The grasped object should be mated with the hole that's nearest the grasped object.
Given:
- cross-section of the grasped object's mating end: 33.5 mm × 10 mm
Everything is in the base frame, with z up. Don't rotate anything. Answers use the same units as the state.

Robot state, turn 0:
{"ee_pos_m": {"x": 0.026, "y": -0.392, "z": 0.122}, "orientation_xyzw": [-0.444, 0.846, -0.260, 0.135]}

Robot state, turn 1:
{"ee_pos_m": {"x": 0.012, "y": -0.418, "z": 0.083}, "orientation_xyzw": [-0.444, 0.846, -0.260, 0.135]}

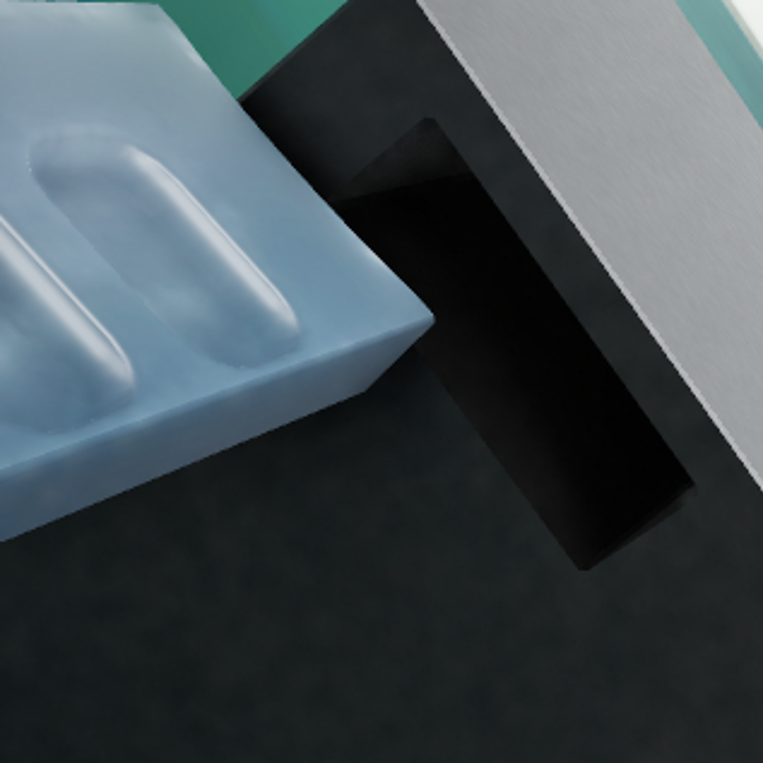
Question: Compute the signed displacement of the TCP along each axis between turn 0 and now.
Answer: {"x": -0.014, "y": -0.026, "z": -0.039}
